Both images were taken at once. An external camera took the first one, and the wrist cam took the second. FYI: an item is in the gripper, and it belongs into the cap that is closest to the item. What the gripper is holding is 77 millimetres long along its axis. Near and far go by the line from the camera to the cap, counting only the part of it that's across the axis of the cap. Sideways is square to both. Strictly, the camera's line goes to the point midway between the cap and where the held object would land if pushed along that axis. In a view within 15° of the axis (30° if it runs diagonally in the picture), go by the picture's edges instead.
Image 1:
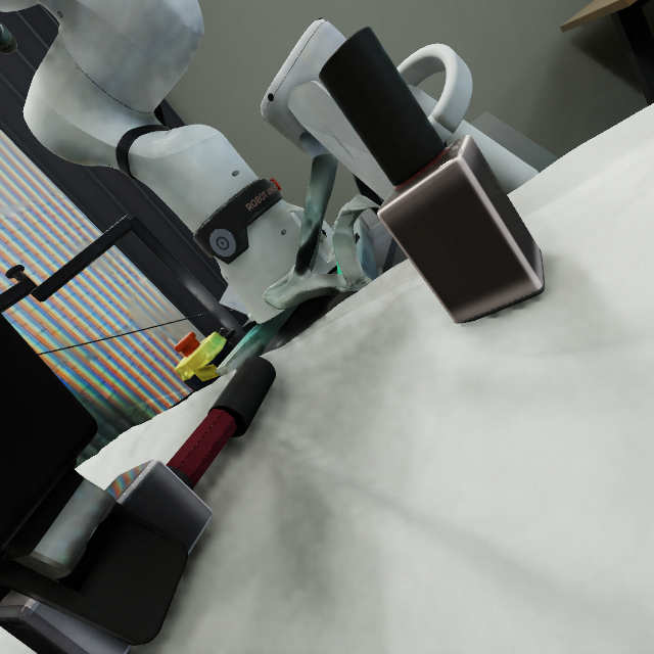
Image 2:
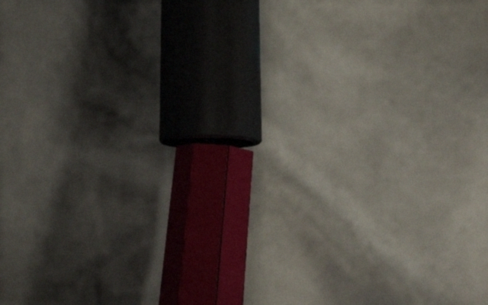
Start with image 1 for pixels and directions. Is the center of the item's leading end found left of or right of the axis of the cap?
left
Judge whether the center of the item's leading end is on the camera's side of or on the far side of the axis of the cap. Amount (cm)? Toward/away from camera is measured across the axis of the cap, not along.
0.12 cm to the camera's side
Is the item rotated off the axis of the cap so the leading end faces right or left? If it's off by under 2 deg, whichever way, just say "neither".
right
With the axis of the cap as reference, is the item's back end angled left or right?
left
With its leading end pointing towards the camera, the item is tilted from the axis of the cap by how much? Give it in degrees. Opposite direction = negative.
+4
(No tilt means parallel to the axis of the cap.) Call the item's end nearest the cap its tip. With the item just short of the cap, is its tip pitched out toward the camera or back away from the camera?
Out toward the camera
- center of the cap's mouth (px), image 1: (227,422)
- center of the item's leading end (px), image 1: (222,420)
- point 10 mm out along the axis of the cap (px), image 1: (215,440)
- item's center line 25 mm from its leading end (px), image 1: (182,471)
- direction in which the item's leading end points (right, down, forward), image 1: [0.33, -0.50, 0.80]
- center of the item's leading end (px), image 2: (216,151)
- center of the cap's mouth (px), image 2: (211,143)
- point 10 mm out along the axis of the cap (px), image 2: (211,203)
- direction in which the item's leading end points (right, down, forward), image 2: [0.07, -0.98, 0.17]
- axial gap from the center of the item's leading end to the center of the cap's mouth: 0.15 cm
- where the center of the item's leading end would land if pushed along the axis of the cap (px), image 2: (216,142)
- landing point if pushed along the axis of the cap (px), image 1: (224,418)
